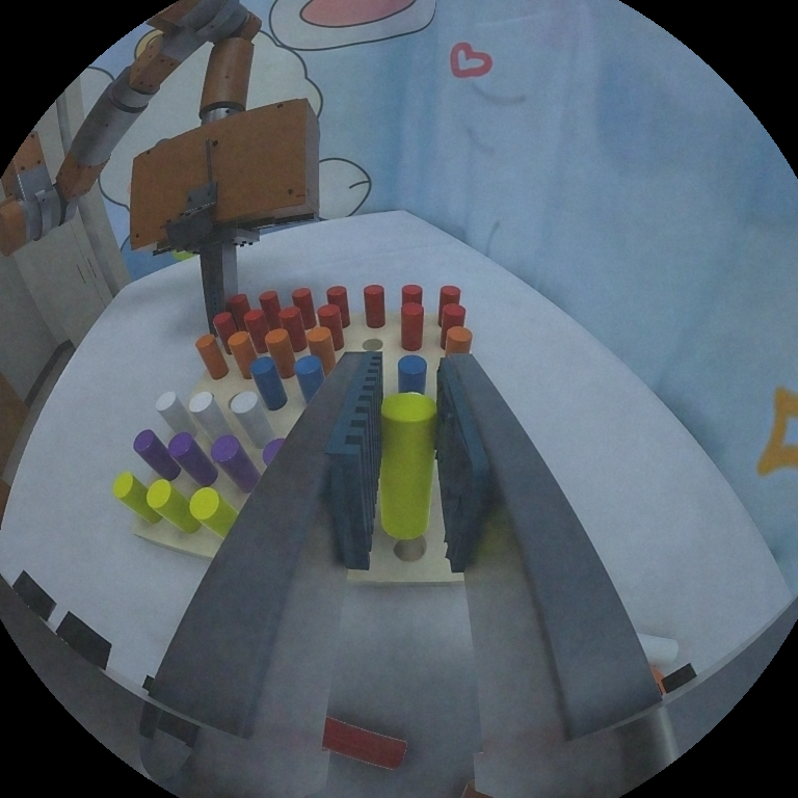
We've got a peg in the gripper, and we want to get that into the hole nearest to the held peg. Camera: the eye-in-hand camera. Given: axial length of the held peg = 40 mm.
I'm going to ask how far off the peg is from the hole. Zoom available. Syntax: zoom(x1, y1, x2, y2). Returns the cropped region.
zoom(280, 370, 580, 670)
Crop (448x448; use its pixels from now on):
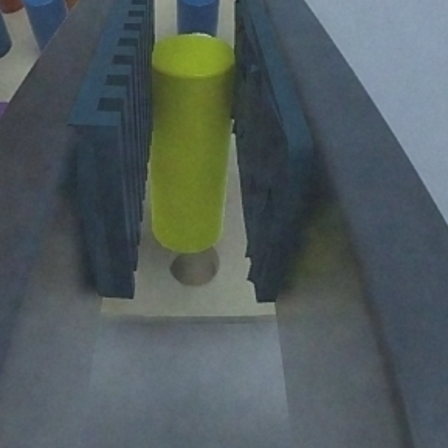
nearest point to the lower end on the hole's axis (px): (196, 214)
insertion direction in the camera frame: [0.01, 0.68, 0.74]
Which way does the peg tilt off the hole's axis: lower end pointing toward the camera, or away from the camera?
toward
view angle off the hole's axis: 16 deg
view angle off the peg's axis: 42 deg
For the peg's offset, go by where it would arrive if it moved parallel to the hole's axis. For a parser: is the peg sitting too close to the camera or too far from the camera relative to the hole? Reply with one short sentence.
It is too close to the camera.
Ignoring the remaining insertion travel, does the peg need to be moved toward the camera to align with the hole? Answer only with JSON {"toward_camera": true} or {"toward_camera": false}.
{"toward_camera": false}
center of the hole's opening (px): (193, 261)
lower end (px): (187, 227)
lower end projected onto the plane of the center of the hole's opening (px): (186, 271)
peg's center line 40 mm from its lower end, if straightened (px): (189, 123)
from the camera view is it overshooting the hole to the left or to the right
to the left
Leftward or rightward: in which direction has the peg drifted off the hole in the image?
Leftward
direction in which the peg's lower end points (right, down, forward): [-0.01, 0.90, 0.44]
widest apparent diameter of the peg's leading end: 70 px
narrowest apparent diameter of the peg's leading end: 51 px
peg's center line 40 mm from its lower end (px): (192, 53)
